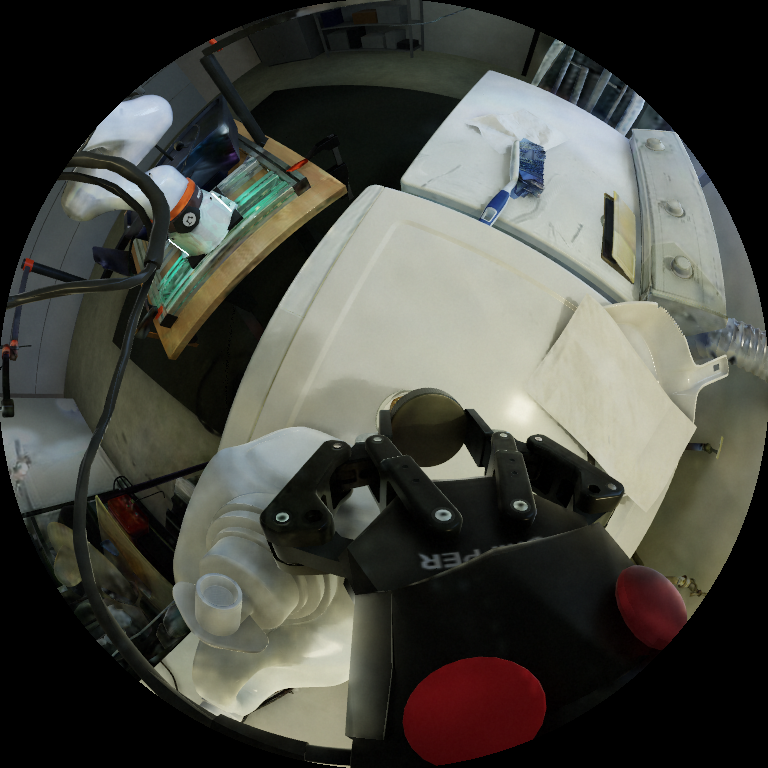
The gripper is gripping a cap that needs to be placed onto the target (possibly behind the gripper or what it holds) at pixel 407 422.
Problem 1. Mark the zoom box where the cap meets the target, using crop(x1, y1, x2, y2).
crop(330, 330, 500, 500)
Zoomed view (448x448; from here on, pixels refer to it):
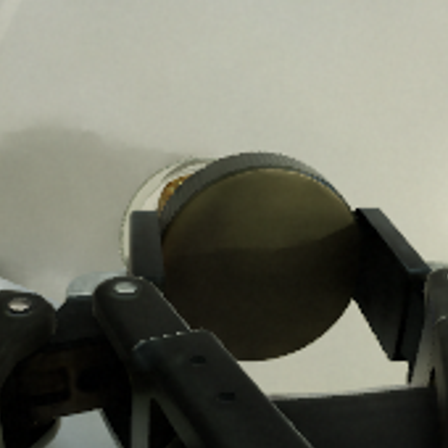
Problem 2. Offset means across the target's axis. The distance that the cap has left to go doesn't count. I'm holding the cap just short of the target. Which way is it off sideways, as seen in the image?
Right.
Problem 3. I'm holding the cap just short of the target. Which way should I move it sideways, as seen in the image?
Left.
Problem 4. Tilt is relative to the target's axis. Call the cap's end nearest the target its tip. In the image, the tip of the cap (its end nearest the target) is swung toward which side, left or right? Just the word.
left
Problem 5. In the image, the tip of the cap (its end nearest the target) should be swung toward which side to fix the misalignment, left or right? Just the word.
right
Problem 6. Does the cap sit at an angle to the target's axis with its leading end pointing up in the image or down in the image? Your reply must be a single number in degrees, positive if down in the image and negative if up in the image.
-14
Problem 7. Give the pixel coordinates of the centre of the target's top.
(202, 243)
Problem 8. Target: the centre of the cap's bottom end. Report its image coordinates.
(252, 250)
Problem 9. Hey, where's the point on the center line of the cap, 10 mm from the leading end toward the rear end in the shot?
(260, 265)
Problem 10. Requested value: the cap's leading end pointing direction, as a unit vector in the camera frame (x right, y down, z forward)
[-0.04, -0.22, 0.97]
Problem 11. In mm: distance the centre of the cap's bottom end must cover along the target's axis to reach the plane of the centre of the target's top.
Can't tell exactly from nearly end-on: probably 0 to 16 mm. A side view would settle it.
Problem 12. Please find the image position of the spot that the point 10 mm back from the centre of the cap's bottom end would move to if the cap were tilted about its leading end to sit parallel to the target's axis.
(254, 255)
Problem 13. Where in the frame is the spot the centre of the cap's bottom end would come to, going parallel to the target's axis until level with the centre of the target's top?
(249, 244)
